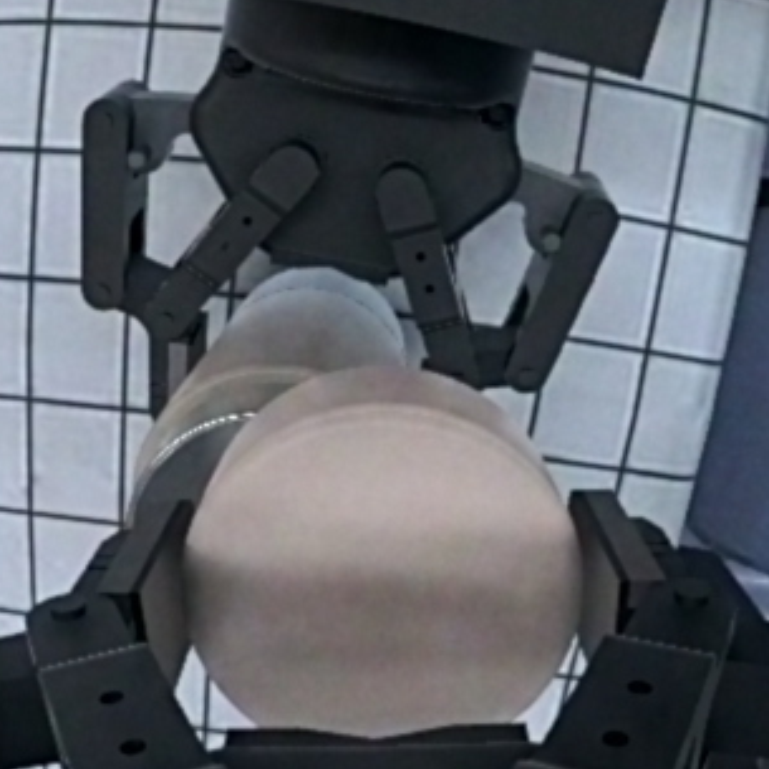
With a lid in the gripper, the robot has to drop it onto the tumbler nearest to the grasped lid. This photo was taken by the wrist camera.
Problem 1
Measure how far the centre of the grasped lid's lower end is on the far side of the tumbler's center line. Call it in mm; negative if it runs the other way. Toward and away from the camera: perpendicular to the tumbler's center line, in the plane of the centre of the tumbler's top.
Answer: -10
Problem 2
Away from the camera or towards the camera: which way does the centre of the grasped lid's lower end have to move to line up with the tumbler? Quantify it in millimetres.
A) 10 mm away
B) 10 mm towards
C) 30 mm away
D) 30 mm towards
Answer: A
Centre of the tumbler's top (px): (266,552)
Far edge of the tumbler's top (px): (256,675)
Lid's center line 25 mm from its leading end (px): (382,605)
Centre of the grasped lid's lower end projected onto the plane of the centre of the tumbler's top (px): (381,517)
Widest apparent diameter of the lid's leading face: 353 px
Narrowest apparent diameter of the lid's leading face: 322 px
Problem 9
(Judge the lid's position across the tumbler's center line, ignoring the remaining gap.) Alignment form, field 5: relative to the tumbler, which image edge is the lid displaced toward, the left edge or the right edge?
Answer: Right edge
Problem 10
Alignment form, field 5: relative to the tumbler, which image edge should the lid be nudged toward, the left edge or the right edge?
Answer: Left edge
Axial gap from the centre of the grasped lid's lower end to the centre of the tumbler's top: 10 mm
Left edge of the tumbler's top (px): (122,534)
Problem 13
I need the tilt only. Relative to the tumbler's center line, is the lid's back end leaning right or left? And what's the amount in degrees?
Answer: Left, 0.4 deg
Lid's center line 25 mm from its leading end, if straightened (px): (383,606)
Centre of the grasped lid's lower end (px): (382,539)
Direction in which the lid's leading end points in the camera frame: [0.00, -0.40, 0.92]
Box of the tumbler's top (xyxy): [122, 411, 414, 676]
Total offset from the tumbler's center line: 23 mm
